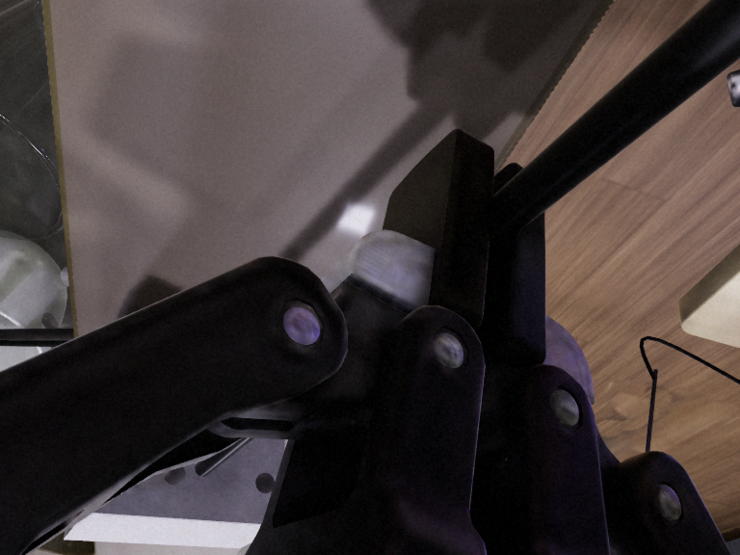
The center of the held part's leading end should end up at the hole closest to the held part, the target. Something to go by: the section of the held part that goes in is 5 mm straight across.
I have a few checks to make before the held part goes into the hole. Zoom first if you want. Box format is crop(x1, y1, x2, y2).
crop(140, 440, 240, 540)
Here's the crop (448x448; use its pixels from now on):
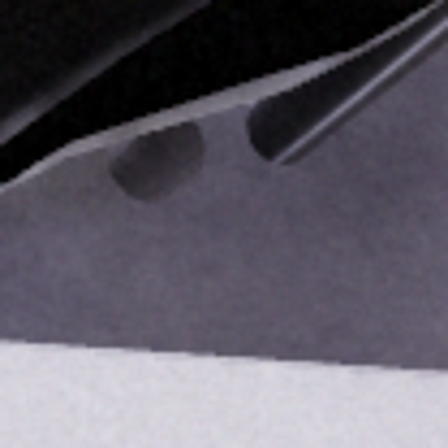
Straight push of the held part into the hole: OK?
Not yet. Swing the held part's rear end 4° to the left and 4° toward the bottom of the picture, pivoting on its leading end. Shift the held part 0.0059 m to the left and 0.0009 m toward the bottom of the picture. Then push it straight in.
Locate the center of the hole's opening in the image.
[156, 152]
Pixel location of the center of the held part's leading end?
[277, 132]
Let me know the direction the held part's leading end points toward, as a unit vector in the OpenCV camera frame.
[-0.55, 0.52, 0.66]
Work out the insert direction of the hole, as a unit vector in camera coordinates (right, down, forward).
[-0.50, 0.48, 0.72]
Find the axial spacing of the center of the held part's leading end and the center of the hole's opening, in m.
0.0046 m
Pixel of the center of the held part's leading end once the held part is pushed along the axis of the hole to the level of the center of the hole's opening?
[254, 152]
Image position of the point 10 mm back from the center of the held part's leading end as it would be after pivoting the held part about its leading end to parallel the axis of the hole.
[331, 85]
